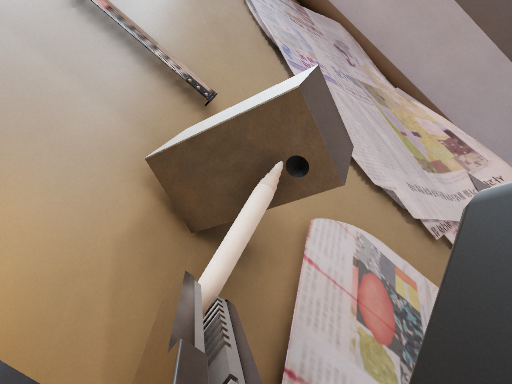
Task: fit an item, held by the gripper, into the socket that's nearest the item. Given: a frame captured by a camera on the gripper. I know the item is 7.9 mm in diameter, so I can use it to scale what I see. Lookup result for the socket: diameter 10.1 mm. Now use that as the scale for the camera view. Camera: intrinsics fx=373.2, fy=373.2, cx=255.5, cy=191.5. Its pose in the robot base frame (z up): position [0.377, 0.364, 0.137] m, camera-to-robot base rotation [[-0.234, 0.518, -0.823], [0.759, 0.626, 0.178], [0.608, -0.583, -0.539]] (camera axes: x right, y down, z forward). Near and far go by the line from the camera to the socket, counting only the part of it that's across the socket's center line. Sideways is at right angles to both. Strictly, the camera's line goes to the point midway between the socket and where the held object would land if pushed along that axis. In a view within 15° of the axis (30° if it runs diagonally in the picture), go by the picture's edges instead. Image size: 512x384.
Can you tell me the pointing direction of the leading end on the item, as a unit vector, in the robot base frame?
[-0.93, -0.02, 0.37]

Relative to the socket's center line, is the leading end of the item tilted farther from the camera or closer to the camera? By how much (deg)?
closer, 22.5°

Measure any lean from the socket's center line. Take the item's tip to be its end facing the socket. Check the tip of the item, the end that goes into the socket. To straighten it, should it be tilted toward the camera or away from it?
Away from it

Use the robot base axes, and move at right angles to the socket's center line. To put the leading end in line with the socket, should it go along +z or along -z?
+z

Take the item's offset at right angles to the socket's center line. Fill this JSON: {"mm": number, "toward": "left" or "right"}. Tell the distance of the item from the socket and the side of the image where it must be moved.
{"mm": 7, "toward": "right"}

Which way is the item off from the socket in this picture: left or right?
left

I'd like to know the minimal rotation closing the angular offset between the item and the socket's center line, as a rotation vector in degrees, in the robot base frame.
[-2, -22, -6]
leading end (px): [281, 162]
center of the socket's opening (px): [297, 166]
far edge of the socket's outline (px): [291, 175]
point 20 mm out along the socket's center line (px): [286, 187]
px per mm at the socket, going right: 2.4
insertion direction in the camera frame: [0.30, -0.46, 0.84]
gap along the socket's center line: 3 mm
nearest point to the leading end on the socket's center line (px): [295, 169]
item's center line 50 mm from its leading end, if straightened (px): [242, 226]
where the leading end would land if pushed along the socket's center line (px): [283, 159]
